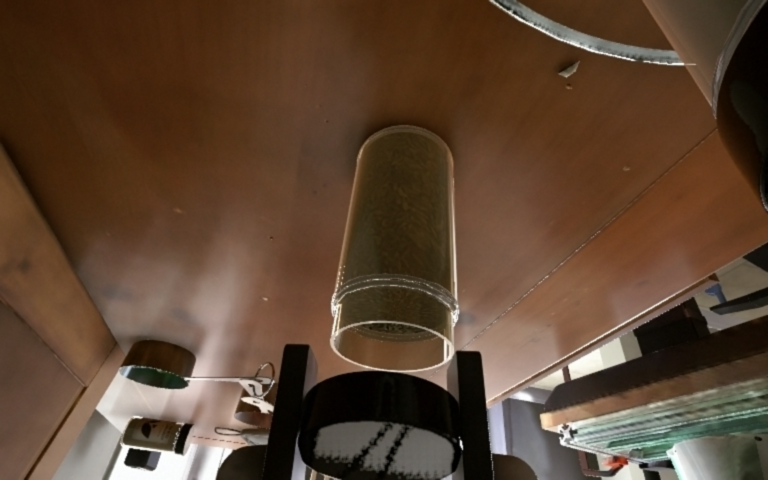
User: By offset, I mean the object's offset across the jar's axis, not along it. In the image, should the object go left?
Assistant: No
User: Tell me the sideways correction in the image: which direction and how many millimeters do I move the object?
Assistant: Right, 1.6 mm
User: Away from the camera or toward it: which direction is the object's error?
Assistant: Toward the camera.
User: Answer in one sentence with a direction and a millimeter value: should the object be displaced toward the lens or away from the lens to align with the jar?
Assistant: It should be displaced 1.8 mm away from the lens.
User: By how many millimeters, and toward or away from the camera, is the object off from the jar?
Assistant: 1.8 mm toward the camera.
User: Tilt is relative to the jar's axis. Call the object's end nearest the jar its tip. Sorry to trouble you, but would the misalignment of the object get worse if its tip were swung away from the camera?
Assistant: Yes
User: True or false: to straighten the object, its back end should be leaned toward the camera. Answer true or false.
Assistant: false
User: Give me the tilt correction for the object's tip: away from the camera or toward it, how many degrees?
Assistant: Toward the camera, 11°
